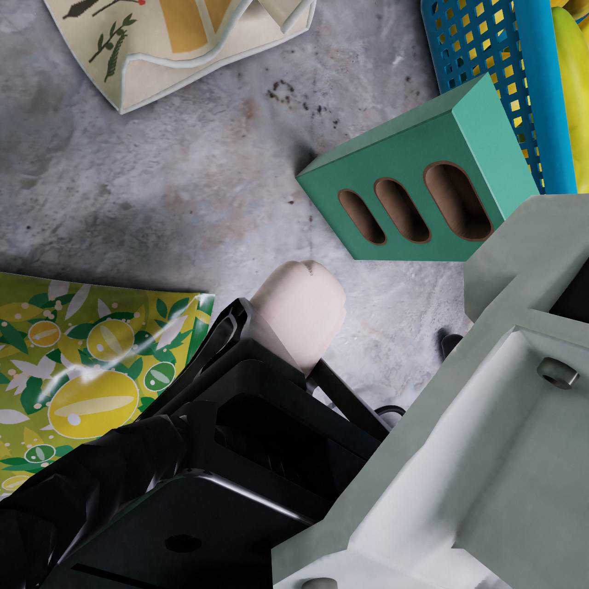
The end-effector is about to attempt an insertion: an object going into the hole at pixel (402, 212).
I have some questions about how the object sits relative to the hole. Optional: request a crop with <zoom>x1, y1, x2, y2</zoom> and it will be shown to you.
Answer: <zoom>180, 50, 510, 380</zoom>
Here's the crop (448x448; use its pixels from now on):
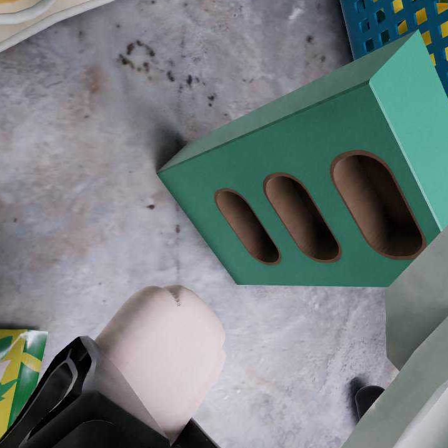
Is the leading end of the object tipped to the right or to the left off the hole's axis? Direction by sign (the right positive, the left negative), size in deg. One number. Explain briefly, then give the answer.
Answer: Leading end at (200, 302)
30 mm back along its center line: (149, 371)
If it were straight, that would be at (141, 365)
The difference has a component of 10.0 px to the right
At about 3.06 px/mm, that's 10.0 / 3.06 = 3.3 mm
Its back end leans asin(3.3 / 30) = 6° that way, so its leading end points to the left
Answer: -6
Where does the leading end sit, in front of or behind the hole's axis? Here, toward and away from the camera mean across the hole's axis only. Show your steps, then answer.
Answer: Leading end at (200, 302), hole at (302, 220)
Gap along the axis ≈ 61.2 mm
Pushed straight in, it lands at (304, 190)
Its miss has a component of 24.0 px toward the viewer
Scale that way ≈ 1.64 px/mm
Offset = 24.0 / 1.64 = 14.6 mm
Answer: In front
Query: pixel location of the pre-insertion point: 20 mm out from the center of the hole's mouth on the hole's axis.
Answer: (272, 252)
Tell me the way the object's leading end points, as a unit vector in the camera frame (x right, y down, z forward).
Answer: [0.58, -0.77, 0.27]
